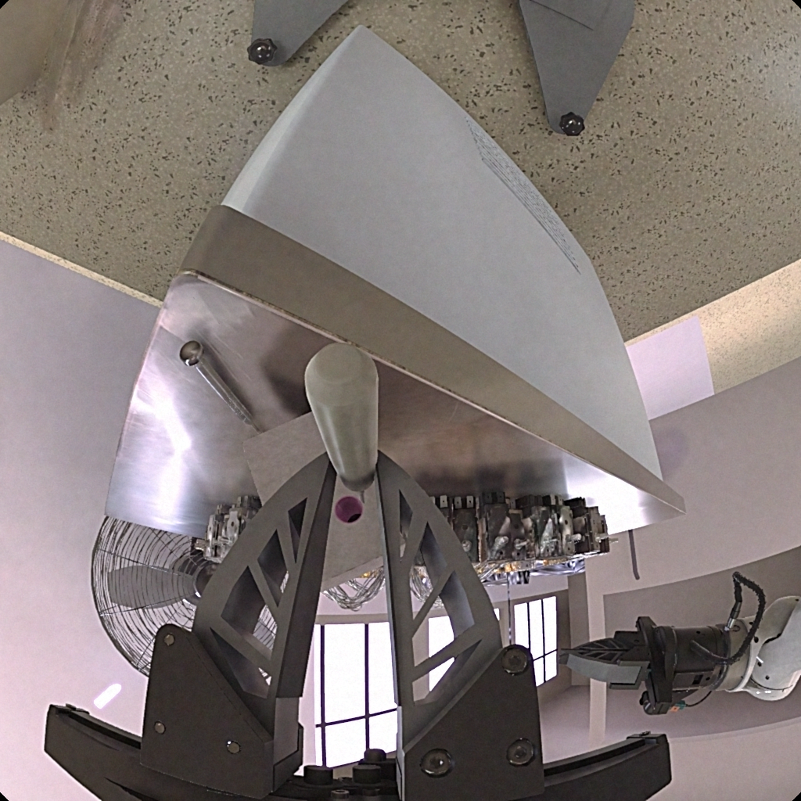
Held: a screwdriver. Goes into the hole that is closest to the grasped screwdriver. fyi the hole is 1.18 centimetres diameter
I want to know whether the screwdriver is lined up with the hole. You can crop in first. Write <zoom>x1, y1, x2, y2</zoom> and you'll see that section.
<zoom>320, 480, 420, 580</zoom>
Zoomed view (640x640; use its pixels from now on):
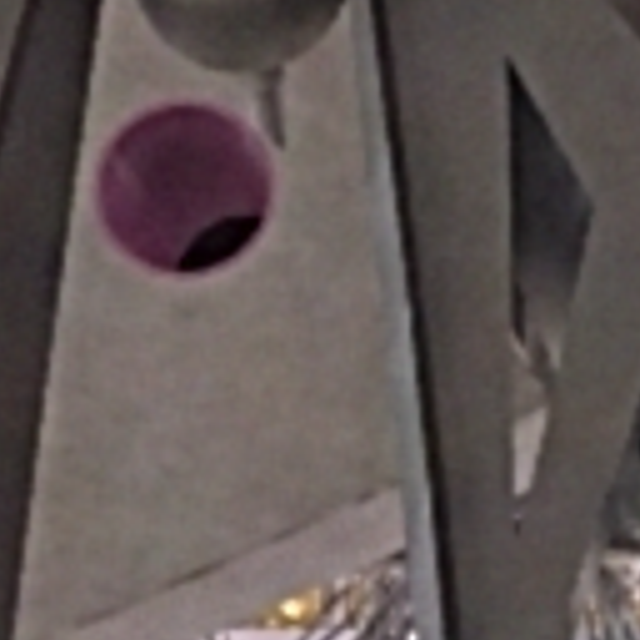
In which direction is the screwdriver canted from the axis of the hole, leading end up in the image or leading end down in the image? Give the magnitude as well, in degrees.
0.8 degrees down
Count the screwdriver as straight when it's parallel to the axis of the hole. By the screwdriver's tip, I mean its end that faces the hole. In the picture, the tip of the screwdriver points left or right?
left
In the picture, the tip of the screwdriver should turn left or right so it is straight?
right
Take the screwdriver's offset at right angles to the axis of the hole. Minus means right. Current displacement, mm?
-7.7 mm
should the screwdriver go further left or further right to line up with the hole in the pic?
further left
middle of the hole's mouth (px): [183, 188]
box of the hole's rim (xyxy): [99, 105, 269, 272]
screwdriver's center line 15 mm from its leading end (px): [262, 80]
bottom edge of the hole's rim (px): [180, 272]
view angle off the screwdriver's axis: 13.6 degrees
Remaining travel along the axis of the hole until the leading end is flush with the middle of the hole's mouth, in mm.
Can't tell exactly when looking along the axis: roughly 7 to 25 mm. A side view would help.
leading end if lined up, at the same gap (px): [152, 139]
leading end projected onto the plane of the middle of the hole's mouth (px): [295, 190]
